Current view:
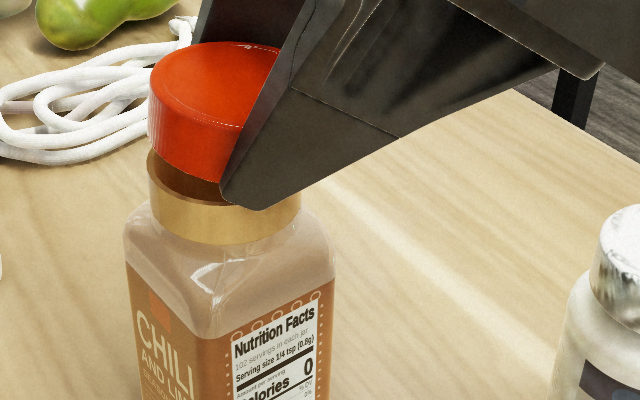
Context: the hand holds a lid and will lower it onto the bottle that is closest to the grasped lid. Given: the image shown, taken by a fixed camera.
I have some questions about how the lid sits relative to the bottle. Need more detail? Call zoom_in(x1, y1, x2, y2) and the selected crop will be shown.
zoom_in(120, 0, 450, 330)
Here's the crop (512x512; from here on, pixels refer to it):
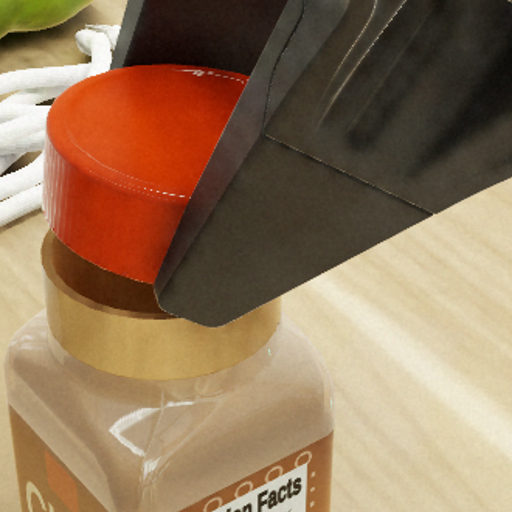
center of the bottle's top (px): [160, 247]
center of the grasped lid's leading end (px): [187, 210]
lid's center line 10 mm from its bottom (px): [194, 153]
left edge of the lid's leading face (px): [41, 200]
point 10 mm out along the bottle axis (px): [158, 190]
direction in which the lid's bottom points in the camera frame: [-0.14, 0.82, 0.55]
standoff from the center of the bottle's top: 3.6 mm
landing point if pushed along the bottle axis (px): [188, 231]
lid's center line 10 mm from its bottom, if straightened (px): [186, 153]
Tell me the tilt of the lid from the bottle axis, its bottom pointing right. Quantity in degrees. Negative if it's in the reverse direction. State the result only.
-7
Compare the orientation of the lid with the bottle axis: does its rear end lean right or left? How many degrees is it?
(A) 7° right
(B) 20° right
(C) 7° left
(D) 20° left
A
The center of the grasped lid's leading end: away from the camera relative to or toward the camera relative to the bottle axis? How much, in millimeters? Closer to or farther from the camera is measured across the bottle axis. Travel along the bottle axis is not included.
away, 4.3 mm
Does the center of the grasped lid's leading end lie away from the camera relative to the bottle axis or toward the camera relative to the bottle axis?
away
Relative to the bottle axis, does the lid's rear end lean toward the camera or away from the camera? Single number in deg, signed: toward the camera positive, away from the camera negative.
-1
